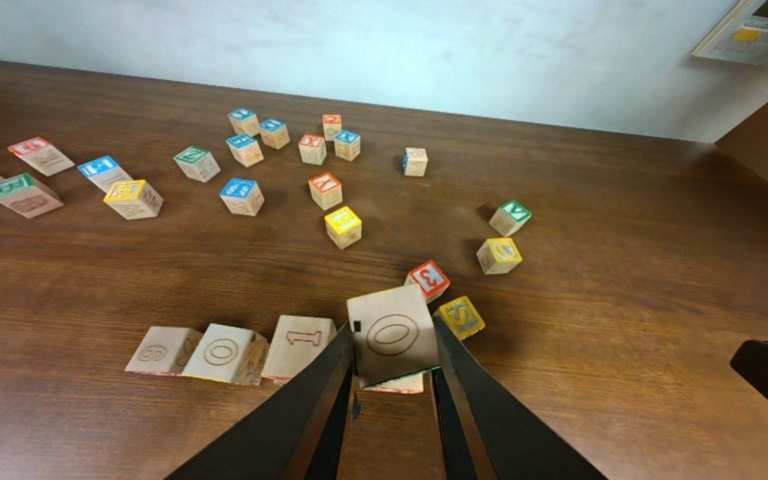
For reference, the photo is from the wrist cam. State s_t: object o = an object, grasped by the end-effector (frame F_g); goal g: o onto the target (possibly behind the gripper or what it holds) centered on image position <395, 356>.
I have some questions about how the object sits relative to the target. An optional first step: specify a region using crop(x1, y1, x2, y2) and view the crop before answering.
crop(300, 260, 470, 430)
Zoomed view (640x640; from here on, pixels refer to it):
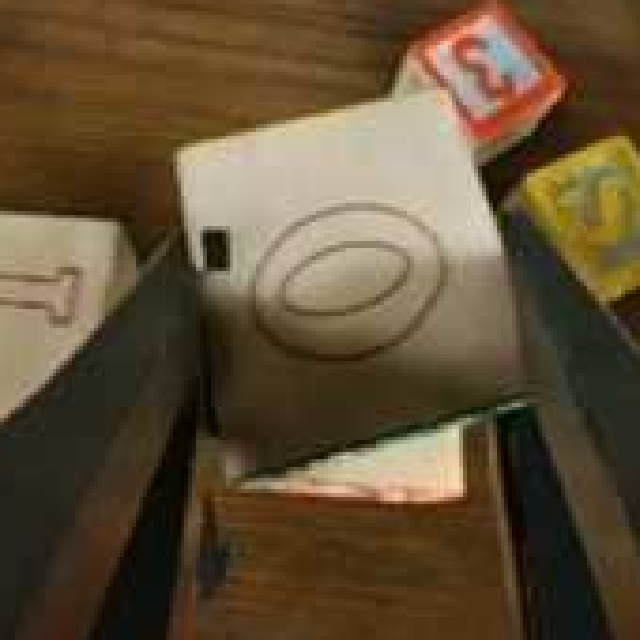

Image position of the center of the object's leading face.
[344, 312]

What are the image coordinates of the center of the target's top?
[358, 362]

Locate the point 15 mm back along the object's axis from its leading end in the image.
[347, 289]

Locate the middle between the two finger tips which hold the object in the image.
[354, 268]

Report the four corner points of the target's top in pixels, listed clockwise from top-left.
[266, 244], [455, 260], [464, 497], [244, 480]

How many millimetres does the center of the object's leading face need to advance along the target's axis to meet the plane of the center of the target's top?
Unclear when looking along the axis: roughly 13 to 27 mm. A look from the side would help.

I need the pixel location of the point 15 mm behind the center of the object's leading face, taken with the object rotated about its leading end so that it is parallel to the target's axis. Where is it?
[359, 284]

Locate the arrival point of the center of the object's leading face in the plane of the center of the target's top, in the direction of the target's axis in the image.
[328, 341]

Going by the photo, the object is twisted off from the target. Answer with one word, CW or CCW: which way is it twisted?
CCW

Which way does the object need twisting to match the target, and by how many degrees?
Clockwise, 17°

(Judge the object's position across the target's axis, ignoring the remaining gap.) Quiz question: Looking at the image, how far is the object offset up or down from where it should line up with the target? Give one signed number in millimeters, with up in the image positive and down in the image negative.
+3 mm

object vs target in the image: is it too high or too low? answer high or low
high

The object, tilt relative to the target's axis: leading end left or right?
right

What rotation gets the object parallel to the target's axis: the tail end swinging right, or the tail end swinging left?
right

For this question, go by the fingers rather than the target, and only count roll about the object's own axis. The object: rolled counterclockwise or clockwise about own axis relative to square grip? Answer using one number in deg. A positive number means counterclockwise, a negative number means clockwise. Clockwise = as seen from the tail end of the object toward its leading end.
15

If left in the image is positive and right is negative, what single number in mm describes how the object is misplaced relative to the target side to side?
+4 mm

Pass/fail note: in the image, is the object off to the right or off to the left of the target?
Off to the left
